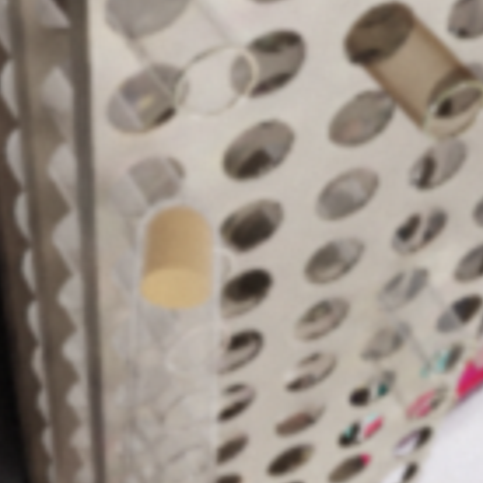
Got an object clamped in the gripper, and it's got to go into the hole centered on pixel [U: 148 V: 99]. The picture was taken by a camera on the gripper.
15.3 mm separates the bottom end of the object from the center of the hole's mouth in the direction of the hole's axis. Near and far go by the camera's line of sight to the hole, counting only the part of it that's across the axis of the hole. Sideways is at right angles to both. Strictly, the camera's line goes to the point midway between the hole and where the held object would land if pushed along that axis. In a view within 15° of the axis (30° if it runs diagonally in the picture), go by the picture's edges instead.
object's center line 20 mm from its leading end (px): (174, 327)

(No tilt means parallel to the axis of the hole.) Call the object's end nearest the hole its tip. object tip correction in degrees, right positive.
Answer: -27

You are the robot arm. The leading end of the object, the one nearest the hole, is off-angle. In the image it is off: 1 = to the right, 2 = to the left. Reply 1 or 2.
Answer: 1
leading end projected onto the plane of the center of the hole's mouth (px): (132, 136)
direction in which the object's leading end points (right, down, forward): [0.04, -0.92, 0.38]

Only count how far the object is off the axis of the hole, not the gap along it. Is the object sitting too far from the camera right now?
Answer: Yes

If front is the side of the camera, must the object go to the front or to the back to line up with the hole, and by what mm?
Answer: To the front, 4.9 mm.
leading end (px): (179, 206)
